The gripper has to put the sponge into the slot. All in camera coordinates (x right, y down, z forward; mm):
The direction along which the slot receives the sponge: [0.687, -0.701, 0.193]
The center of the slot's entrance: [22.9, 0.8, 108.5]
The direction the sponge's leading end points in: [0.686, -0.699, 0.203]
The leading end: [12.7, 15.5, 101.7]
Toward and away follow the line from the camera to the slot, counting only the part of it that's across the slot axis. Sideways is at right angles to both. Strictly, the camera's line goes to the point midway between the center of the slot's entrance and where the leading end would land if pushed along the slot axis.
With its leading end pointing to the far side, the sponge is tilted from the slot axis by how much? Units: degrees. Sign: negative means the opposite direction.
1

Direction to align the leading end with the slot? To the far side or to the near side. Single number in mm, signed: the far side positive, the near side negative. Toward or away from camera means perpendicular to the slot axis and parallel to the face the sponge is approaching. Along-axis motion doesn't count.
2.7

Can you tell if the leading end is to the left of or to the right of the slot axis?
Right

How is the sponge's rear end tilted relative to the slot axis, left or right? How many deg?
0°
